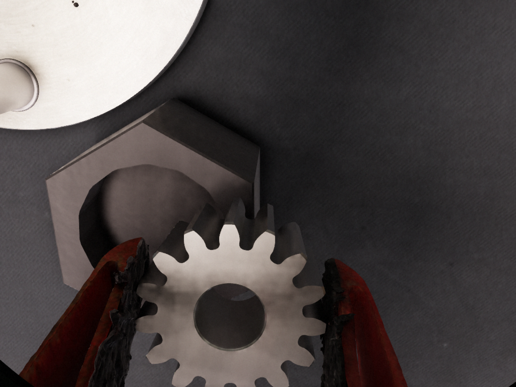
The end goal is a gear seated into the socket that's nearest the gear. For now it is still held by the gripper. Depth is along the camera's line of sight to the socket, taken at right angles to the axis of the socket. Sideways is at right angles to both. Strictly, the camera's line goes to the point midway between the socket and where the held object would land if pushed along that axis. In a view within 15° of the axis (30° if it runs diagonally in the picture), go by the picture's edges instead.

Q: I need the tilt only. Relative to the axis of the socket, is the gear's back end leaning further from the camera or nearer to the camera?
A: Nearer
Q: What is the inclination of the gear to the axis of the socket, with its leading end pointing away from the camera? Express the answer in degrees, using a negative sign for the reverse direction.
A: 9
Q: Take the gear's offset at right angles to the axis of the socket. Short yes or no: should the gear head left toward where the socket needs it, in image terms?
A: Yes
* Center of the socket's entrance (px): x=152, y=236
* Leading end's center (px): x=237, y=273
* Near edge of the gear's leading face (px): x=266, y=202
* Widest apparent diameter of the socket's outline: 152 px
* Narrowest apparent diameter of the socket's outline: 131 px
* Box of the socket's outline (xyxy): [79, 164, 228, 299]
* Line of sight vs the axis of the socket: 30°
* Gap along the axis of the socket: 12.6 mm
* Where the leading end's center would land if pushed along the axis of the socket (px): x=241, y=251
